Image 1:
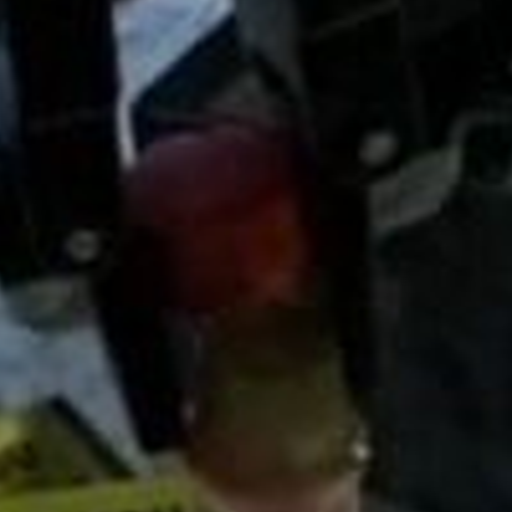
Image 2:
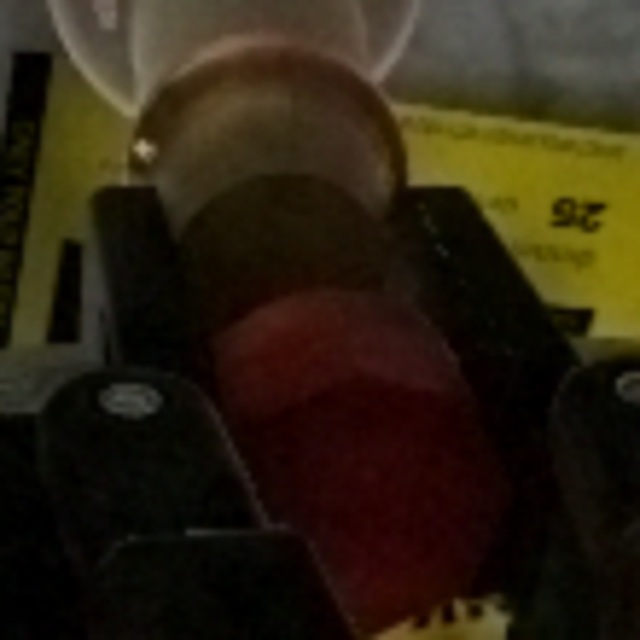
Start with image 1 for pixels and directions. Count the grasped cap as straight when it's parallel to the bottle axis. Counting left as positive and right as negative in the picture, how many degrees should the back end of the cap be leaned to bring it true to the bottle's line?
-6°
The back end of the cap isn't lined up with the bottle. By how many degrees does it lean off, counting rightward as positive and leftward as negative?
-6°
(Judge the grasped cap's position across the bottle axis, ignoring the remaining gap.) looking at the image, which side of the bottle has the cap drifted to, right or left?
left
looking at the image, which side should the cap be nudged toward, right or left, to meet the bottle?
right
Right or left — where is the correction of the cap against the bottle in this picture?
Right
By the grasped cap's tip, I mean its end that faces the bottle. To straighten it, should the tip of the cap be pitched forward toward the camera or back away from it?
The tip should be pitched forward toward the camera.
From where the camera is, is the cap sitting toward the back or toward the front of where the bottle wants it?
back
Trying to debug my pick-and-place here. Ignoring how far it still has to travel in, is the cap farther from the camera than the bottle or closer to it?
Farther
